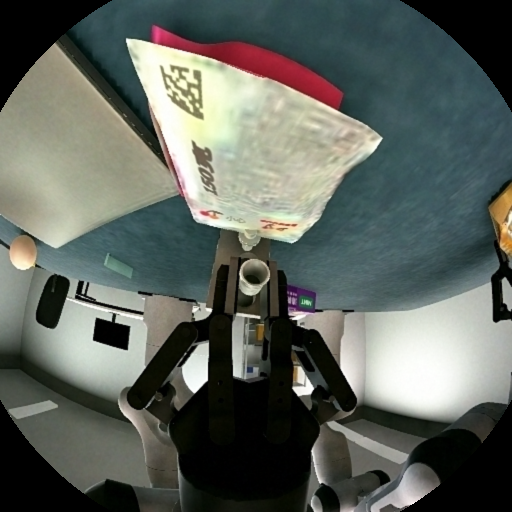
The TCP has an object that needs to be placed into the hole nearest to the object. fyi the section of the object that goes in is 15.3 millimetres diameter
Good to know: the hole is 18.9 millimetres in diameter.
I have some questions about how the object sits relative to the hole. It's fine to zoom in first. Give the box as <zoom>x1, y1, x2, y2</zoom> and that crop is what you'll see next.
<zoom>180, 250, 280, 350</zoom>
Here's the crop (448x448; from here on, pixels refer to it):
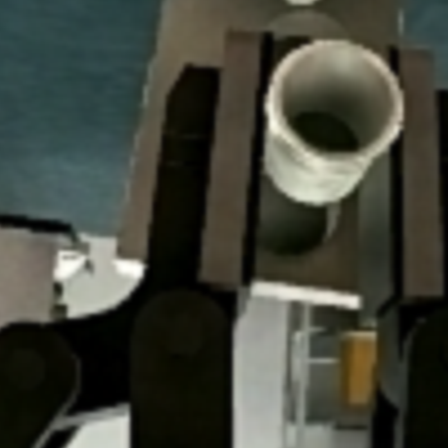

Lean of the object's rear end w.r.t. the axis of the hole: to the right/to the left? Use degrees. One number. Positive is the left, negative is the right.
0

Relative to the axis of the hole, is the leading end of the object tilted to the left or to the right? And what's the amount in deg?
0 degrees

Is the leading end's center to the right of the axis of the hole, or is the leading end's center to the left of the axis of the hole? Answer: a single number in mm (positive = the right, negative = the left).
0.1

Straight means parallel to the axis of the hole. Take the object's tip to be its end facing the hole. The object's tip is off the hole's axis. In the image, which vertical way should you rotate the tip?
Up

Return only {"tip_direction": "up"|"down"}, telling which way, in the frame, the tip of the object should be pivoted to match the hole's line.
{"tip_direction": "up"}
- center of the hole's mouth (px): (287, 204)
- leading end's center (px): (313, 159)
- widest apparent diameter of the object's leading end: 98 px
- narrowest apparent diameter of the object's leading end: 90 px
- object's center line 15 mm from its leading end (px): (328, 120)
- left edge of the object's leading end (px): (264, 157)
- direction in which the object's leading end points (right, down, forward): [-0.16, 0.48, 0.86]
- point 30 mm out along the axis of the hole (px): (310, 163)
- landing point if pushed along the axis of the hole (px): (288, 205)
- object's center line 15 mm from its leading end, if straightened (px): (329, 130)
